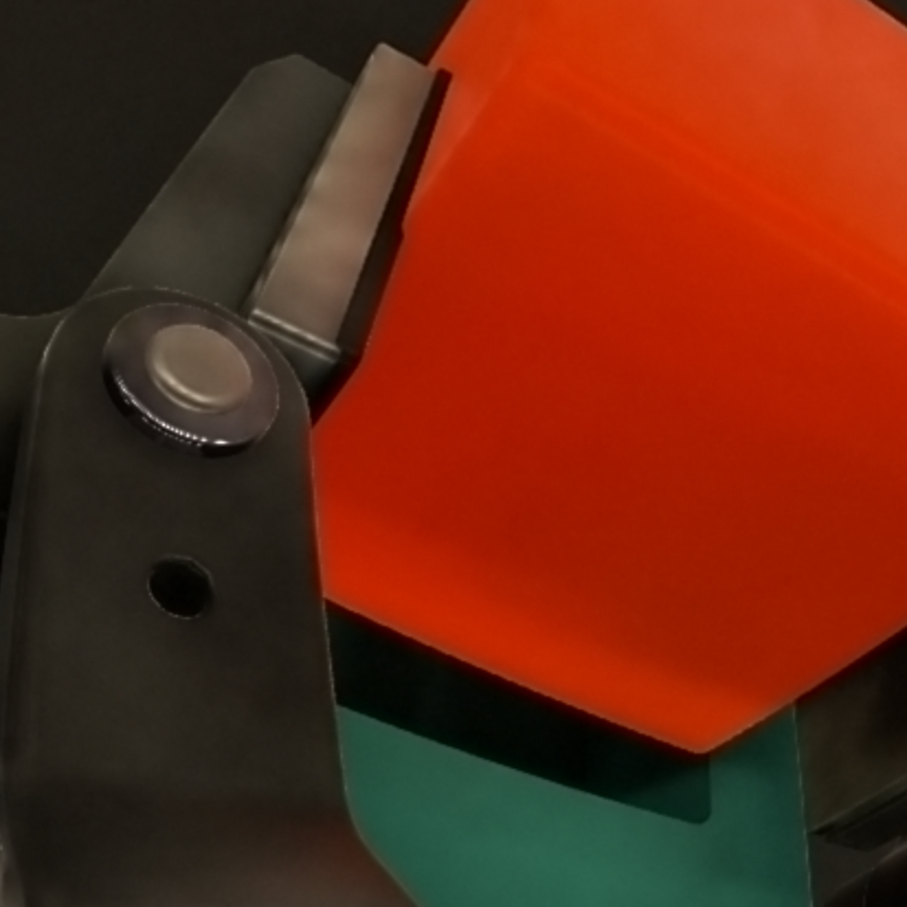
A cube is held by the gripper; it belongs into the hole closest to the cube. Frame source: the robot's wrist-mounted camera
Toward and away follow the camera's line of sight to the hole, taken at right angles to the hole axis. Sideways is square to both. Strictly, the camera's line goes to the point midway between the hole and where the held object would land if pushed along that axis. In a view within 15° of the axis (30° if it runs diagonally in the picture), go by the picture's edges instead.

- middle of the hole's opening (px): (485, 518)
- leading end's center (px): (506, 457)
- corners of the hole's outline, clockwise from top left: (302, 247), (690, 440), (711, 830), (153, 625)
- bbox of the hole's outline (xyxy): [153, 247, 711, 830]
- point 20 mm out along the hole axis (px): (603, 383)
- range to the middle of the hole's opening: 10.7 cm
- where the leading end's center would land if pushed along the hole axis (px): (495, 470)
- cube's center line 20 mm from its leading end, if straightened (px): (621, 319)

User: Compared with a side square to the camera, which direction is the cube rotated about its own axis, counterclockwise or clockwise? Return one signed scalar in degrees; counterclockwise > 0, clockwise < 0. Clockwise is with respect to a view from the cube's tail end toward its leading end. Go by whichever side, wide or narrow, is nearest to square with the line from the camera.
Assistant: 23

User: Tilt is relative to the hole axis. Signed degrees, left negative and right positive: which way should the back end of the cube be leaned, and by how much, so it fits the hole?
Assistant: -3°

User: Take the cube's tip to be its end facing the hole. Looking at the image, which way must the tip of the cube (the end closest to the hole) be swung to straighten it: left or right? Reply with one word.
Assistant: right

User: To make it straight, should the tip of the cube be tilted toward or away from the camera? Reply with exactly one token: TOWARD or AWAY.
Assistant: TOWARD

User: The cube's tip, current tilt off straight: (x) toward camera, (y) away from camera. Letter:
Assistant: y

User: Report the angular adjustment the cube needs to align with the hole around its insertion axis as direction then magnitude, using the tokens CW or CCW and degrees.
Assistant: CCW 2

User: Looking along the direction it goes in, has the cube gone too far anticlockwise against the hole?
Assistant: No

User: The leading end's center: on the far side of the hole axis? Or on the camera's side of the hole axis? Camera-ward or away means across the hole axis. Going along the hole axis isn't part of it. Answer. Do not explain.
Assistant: far side

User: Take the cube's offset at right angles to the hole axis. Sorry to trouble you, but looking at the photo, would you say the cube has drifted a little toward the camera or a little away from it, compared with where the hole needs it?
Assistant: away
